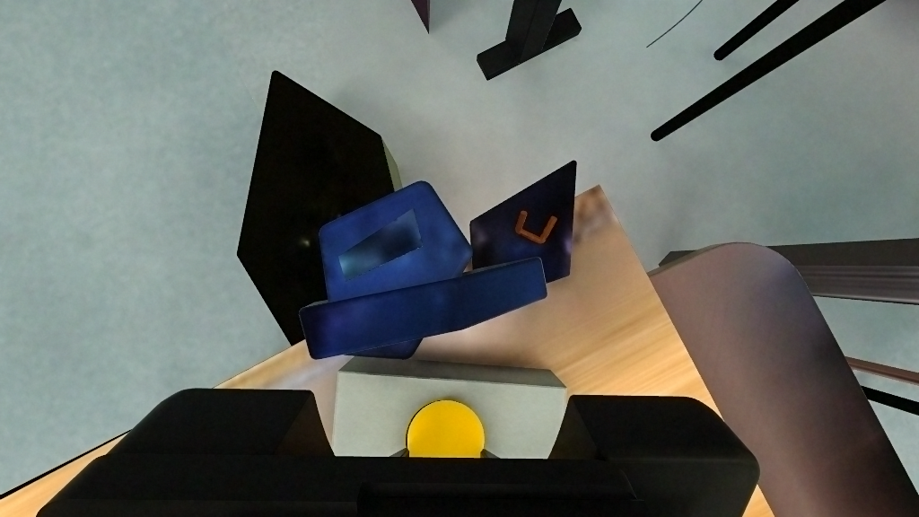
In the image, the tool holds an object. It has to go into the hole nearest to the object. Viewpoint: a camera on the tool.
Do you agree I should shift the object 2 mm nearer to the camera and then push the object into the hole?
No. That move goes the wrong way. Move the object 2 mm further from the camera. Then slide it straight in.

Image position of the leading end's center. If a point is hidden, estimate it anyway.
x=446, y=437

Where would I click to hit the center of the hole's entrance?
x=445, y=440

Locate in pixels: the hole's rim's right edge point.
x=484, y=441

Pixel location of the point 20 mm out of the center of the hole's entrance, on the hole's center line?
x=443, y=465

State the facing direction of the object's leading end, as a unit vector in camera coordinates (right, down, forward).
[-0.01, 0.00, 1.00]

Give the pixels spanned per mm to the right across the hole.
2.3

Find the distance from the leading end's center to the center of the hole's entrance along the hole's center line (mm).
2 mm

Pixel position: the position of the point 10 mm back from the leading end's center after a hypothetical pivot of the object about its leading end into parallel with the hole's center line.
x=445, y=449

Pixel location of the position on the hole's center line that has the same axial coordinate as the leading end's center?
x=445, y=441

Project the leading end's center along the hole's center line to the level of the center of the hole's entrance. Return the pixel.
x=446, y=436
